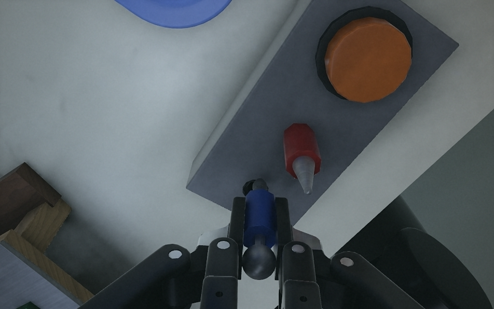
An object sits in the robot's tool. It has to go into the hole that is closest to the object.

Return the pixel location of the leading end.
[259, 181]
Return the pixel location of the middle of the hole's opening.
[255, 190]
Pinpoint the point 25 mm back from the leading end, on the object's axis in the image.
[259, 209]
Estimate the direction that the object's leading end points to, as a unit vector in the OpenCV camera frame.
[0.03, -0.52, 0.86]
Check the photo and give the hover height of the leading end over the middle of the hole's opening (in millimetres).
3.2
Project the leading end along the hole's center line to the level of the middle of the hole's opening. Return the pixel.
[259, 178]
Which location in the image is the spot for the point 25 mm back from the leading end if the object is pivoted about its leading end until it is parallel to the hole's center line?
[259, 210]
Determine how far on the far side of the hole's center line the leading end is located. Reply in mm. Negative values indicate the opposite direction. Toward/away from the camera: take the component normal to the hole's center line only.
-8.5
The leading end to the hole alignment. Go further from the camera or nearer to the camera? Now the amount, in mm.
8.5 mm further
